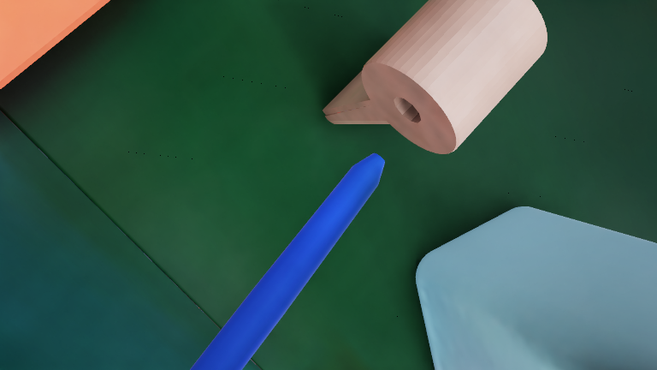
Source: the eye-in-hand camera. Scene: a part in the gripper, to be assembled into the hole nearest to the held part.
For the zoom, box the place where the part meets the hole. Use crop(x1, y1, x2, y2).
crop(220, 70, 470, 320)
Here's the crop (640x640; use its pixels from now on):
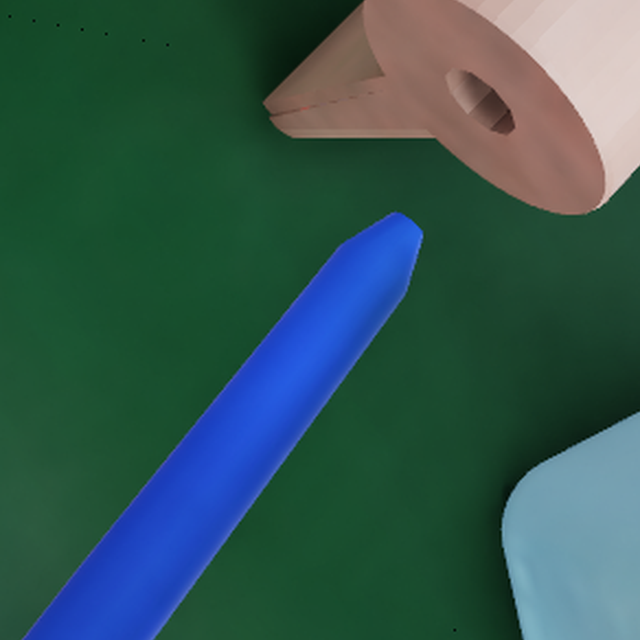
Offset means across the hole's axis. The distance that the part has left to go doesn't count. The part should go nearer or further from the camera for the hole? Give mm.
Further, 3.3 mm.
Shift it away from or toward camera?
Away
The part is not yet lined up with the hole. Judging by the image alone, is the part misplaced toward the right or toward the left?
Toward the right
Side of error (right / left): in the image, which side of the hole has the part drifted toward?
Right
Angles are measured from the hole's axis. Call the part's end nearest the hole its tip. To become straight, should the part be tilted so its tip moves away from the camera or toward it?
It should be tilted so its tip moves toward the camera.
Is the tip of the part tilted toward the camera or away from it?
away
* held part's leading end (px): (406, 225)
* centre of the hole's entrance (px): (480, 101)
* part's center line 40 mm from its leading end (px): (96, 627)
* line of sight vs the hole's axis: 67 deg
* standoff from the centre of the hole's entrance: 13.5 mm
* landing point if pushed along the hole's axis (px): (513, 111)
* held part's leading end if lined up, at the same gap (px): (375, 212)
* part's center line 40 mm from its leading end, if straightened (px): (57, 595)
